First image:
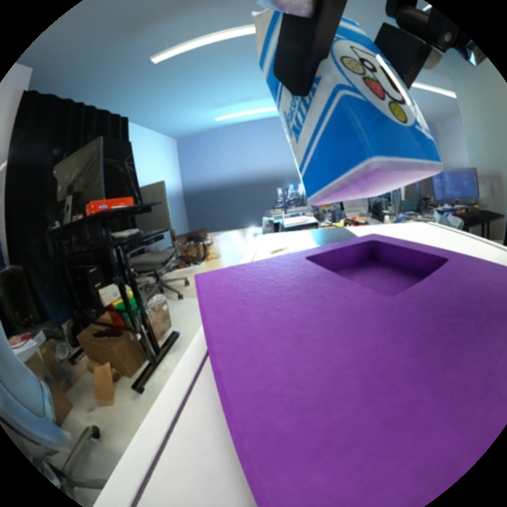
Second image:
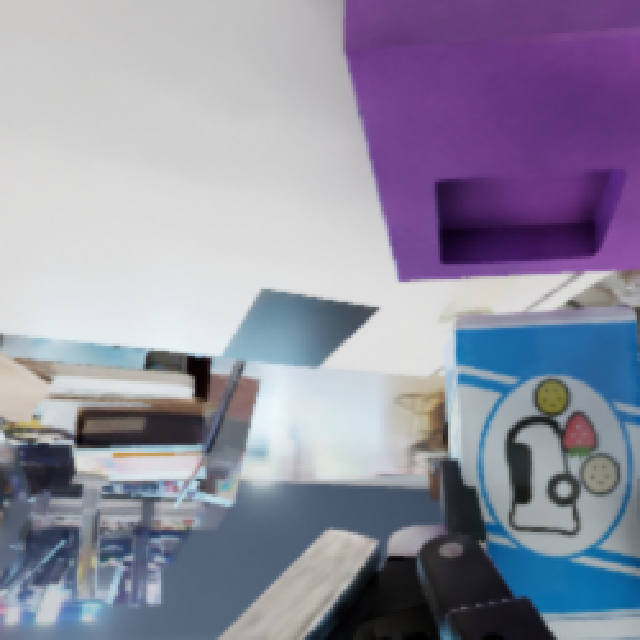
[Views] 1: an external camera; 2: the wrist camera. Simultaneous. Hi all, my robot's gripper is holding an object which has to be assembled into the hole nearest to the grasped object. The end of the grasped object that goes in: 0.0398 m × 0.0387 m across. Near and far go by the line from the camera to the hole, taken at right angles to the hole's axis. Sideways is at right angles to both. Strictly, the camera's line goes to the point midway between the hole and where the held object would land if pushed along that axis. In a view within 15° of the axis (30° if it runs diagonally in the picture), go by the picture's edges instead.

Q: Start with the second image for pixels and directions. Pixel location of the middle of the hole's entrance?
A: (524, 222)
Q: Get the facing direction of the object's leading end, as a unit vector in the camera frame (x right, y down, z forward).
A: [-0.06, -1.00, -0.01]
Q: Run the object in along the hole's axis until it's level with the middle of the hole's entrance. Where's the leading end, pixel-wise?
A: (523, 223)
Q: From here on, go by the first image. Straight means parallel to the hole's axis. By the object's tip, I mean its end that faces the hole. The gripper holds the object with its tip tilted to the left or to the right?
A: The tip is tilted to the right.
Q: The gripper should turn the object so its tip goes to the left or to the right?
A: So the tip goes to the left.
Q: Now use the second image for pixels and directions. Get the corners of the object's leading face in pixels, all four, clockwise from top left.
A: (455, 315), (637, 304), (588, 323), (442, 332)
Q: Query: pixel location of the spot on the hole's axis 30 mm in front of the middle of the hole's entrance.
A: (530, 340)
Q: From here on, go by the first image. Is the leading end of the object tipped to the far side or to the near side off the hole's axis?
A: near side
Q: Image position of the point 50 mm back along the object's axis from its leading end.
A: (328, 76)
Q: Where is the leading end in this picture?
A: (377, 188)
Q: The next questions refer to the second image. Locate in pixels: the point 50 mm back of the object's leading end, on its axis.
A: (542, 534)
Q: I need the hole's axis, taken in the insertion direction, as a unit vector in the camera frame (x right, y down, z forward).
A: [-0.01, -0.97, 0.25]
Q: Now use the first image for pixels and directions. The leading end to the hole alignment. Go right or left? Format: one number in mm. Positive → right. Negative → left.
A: 0
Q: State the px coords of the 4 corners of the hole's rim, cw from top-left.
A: (301, 257), (371, 239), (451, 259), (391, 299)
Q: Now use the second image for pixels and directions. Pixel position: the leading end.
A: (529, 320)
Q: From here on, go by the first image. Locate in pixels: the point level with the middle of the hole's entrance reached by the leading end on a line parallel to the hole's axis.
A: (378, 258)
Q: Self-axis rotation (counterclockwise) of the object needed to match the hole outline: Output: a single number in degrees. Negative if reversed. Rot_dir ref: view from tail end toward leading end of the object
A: 5
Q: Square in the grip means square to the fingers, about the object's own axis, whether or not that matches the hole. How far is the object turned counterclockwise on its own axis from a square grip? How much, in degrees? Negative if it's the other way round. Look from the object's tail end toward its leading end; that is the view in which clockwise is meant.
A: -1
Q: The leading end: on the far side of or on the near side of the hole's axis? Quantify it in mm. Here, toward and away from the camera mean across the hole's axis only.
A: 0 mm
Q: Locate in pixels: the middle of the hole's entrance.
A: (378, 258)
